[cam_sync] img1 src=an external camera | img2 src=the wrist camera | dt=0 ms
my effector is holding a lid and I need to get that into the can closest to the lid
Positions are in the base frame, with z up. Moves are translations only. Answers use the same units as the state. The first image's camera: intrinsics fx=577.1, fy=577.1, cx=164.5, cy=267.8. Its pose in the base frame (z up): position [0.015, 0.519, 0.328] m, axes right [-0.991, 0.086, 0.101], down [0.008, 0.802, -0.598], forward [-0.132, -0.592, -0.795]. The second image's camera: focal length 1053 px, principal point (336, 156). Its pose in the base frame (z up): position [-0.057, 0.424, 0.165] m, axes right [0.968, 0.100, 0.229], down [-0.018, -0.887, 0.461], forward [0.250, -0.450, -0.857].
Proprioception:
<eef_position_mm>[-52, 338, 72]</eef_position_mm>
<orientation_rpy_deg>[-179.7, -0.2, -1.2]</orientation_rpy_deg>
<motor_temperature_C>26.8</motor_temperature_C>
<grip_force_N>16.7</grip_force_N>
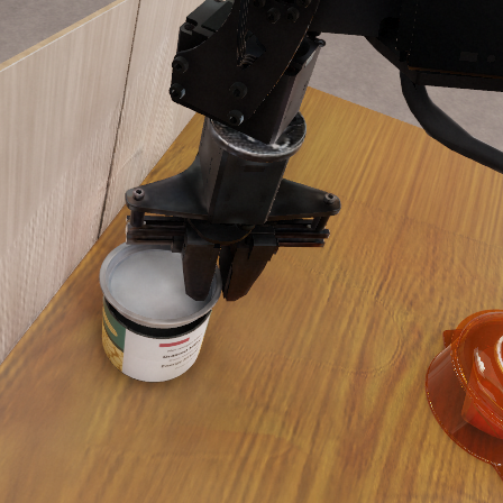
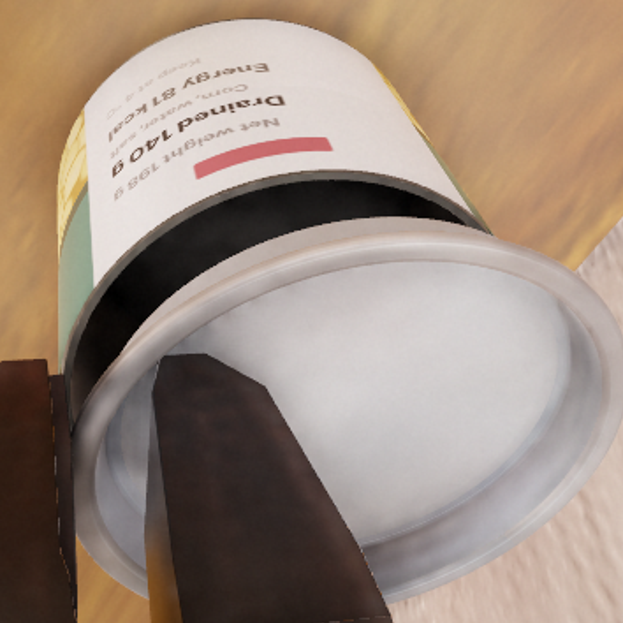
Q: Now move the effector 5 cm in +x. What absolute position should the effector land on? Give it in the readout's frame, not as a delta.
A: [-2, 338, 72]
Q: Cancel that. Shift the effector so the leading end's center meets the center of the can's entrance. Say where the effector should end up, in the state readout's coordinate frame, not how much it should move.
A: [-54, 331, 58]
